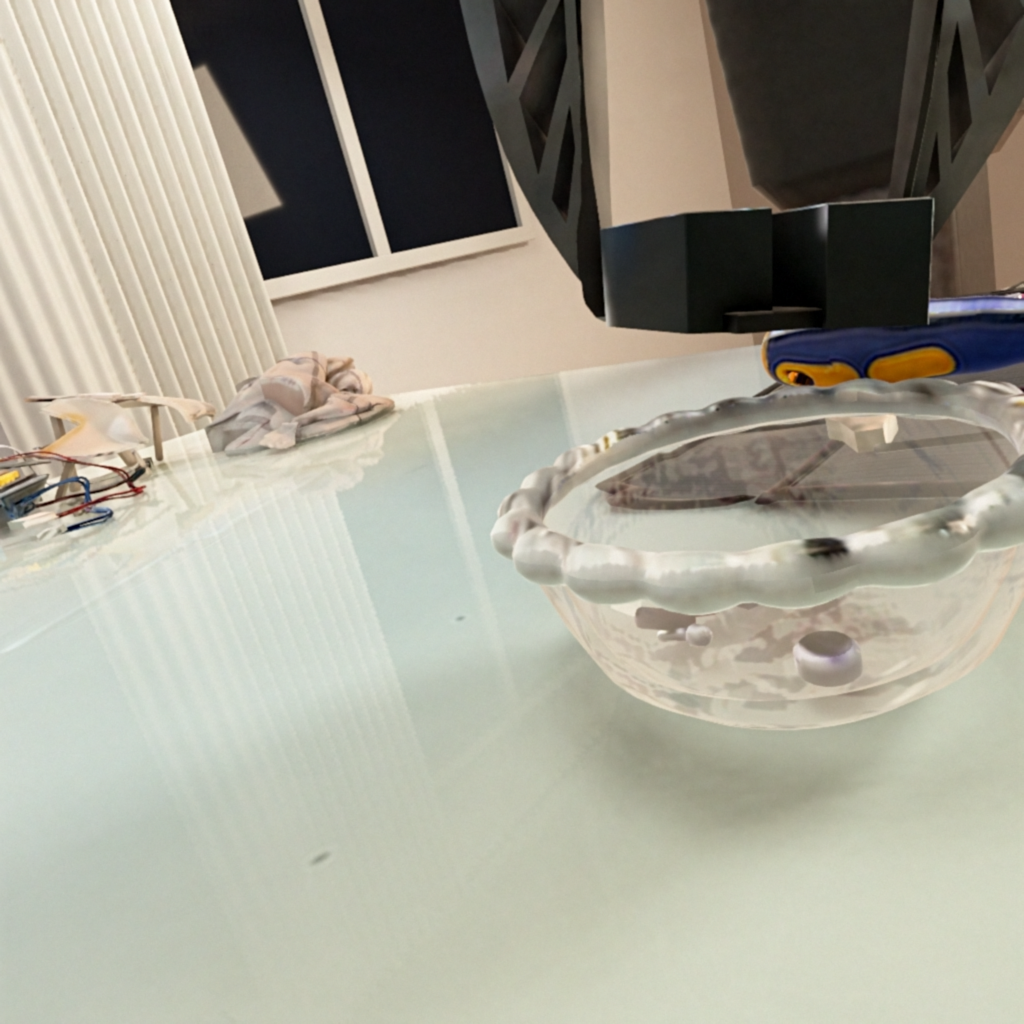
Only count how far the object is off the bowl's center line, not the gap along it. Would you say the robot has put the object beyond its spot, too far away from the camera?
Yes

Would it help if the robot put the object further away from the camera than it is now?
No

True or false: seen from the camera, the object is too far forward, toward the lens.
False

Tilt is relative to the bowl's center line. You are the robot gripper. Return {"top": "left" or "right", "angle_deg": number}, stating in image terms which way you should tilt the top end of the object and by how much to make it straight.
{"top": "left", "angle_deg": 11.1}

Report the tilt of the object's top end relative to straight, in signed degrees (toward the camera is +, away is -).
-3.4°

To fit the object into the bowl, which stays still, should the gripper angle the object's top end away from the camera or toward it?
Angle the top end 3.4 degrees toward the camera.

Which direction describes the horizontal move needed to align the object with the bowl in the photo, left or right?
Left

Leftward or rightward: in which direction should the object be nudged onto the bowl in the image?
Leftward

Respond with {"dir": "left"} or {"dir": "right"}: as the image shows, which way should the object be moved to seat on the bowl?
{"dir": "left"}
